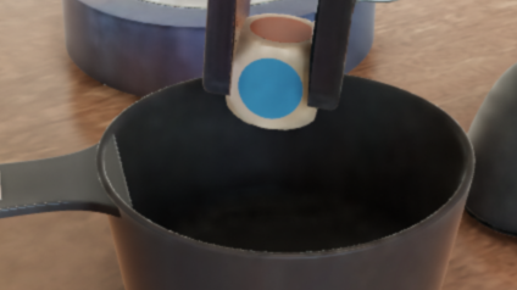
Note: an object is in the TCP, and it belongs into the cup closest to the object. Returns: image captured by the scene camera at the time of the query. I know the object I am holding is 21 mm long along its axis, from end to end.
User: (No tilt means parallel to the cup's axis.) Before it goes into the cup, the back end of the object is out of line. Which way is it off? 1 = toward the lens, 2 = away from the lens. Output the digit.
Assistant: 2
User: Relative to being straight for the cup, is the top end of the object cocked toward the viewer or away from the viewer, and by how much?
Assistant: Away from the viewer, 2°
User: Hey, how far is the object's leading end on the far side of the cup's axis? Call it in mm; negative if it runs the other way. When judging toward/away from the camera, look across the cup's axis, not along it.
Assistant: 13.8
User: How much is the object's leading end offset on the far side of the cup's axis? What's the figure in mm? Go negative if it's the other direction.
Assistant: 13.8
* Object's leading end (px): (272, 110)
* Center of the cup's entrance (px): (283, 150)
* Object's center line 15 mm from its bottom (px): (279, 53)
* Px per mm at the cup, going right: 4.4
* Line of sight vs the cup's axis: 59°
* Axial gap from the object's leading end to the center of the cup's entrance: 3.0 mm
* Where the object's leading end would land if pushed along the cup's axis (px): (272, 121)
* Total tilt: 6°
